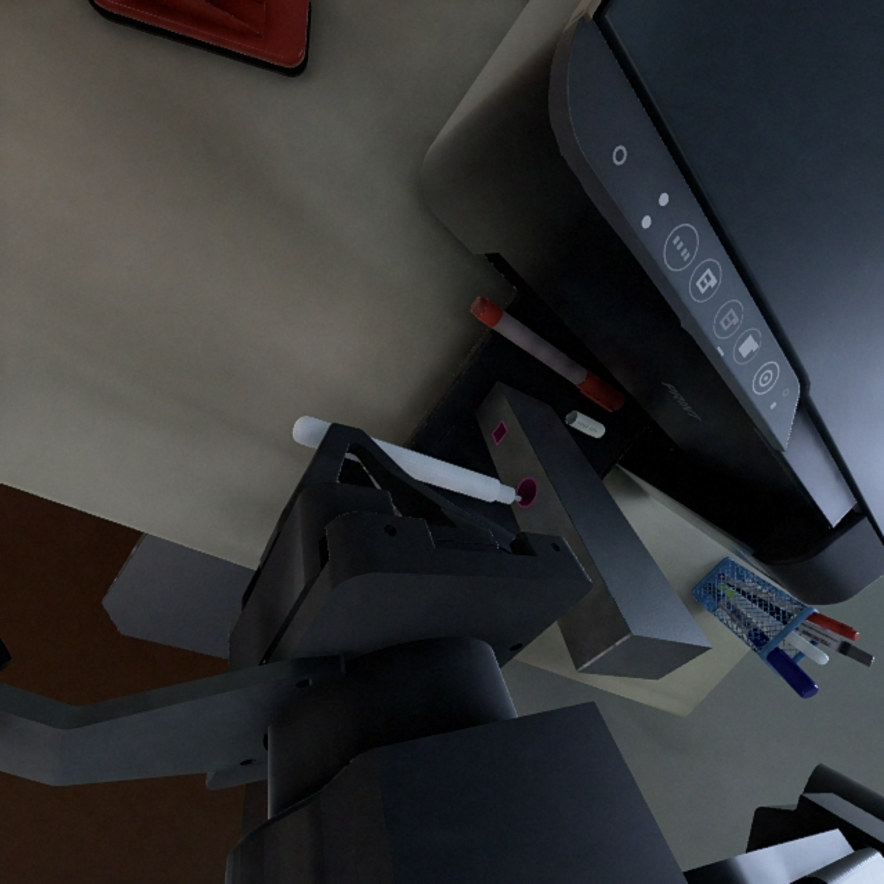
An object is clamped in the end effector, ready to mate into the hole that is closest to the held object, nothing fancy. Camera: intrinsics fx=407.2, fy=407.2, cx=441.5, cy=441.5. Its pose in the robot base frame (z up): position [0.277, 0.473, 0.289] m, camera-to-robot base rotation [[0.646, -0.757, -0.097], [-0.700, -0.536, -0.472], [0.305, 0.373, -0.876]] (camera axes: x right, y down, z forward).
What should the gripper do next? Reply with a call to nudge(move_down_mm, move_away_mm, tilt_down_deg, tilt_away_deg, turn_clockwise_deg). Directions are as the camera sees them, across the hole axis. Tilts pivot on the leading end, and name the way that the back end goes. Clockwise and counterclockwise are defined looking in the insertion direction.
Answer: nudge(-4.5, 2.1, 0, -1, 0)
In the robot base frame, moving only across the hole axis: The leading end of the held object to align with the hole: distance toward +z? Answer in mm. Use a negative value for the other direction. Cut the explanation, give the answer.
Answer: -3.4
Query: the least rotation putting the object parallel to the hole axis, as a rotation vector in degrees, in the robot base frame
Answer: [1, 0, -1]
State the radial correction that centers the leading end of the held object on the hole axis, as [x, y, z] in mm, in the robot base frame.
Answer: [3.5, 1.0, -3.4]
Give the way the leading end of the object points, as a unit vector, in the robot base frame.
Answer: [0.28, -0.96, 0.02]
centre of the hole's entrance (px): (526, 492)
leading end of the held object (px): (520, 499)
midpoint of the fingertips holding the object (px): (340, 439)
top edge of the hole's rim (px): (530, 478)
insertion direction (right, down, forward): [0.85, 0.31, 0.43]
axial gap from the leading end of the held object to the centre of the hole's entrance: 3.8 mm
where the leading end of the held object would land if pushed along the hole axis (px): (526, 501)
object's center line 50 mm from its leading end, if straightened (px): (439, 473)
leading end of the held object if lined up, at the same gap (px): (521, 490)
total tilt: 1 degree
